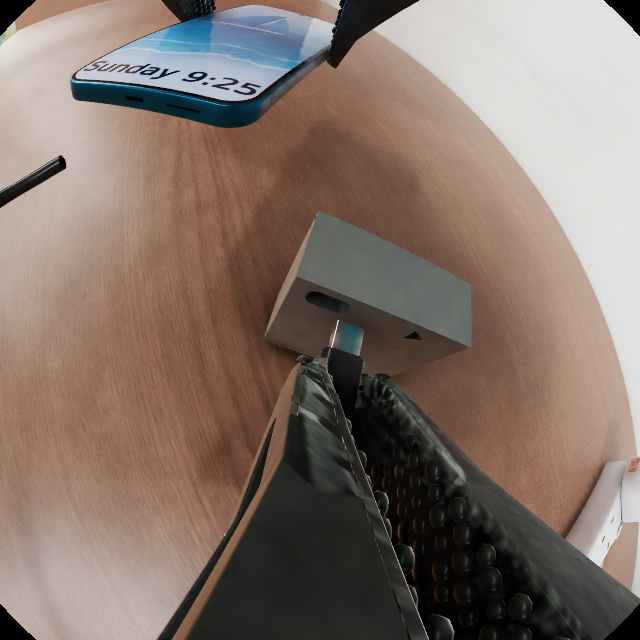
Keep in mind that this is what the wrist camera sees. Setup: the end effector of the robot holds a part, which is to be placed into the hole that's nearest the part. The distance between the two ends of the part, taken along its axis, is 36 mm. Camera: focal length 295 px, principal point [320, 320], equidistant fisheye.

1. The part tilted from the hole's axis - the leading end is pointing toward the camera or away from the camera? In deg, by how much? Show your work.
If it were straight, the part would be seen about 65° from end-on
It's seen about 67° from end-on
Its rear end leans 67 - 65 = 2° away from the camera, so its leading end points toward the camera
=> Toward, 2°
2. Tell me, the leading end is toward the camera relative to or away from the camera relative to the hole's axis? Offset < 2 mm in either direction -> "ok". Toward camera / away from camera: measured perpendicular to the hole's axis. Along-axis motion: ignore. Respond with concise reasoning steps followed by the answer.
Leading end at [349, 325], hole at [328, 303]
Gap along the axis ≈ 3.4 mm
Pushed straight in, it lands at [352, 313]
Its miss has a component of 5.1 px away from the camera
Scale that way ≈ 1.82 px/mm
Offset = 5.1 / 1.82 = 2.8 mm
=> Away
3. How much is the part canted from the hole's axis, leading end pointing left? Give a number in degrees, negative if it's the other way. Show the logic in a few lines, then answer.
Leading end at [349, 325]
10 mm back along its center line: [341, 362]
If it were straight, that would be at [341, 361]
The difference has a component of 0.3 px left
At about 4.1 px/mm, that's 0.3 / 4.1 = 0.1 mm
Its rear end leans asin(0.1 / 10) = 1° that way, so its leading end points right
=> -1
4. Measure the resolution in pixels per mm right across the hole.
4.0
